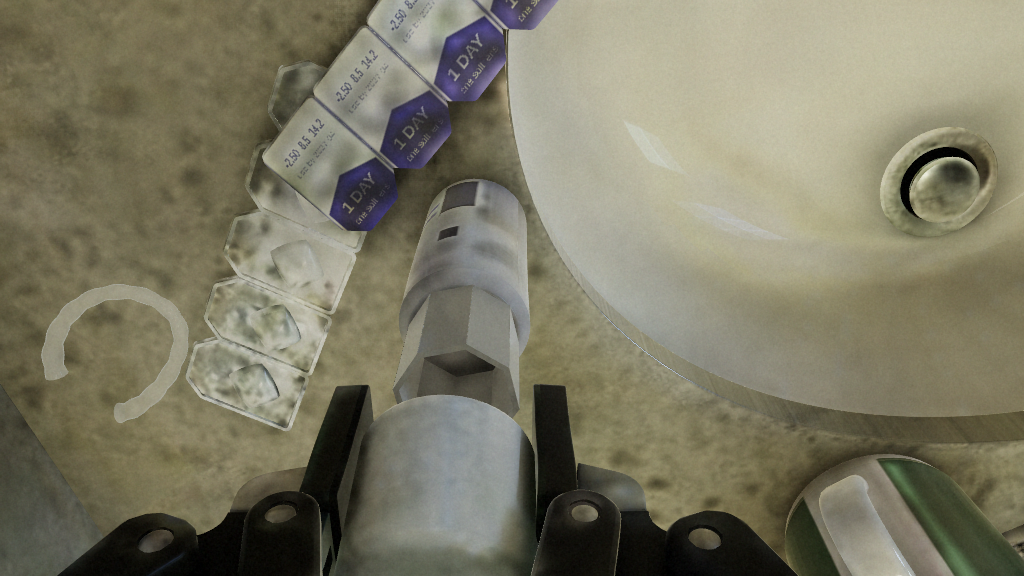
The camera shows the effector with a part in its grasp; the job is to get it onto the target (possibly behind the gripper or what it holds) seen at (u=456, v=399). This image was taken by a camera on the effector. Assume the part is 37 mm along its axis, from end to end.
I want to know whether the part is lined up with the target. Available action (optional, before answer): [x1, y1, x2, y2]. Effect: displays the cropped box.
[250, 196, 630, 576]
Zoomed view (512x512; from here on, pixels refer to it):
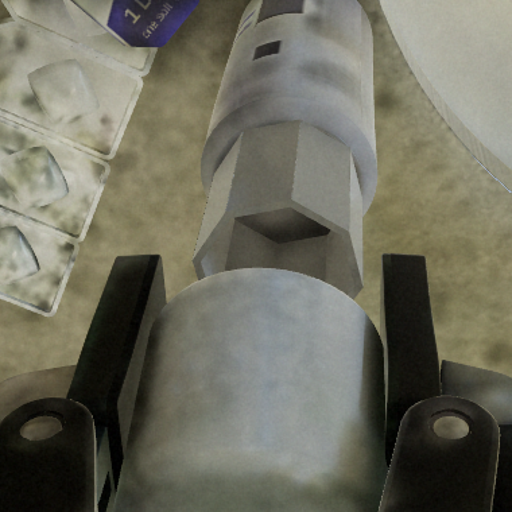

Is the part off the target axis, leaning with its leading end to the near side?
Yes

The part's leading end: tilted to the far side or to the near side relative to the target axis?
Near side

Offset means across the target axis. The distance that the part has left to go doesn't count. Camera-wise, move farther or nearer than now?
Farther
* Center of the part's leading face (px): [267, 352]
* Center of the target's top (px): [277, 274]
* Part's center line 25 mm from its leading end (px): [252, 483]
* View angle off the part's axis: 42.0 degrees
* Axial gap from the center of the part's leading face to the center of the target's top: 28.3 mm
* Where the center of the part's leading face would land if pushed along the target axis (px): [279, 253]
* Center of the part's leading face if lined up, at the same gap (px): [265, 376]
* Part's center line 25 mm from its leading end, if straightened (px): [252, 470]
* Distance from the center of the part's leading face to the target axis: 4.3 mm
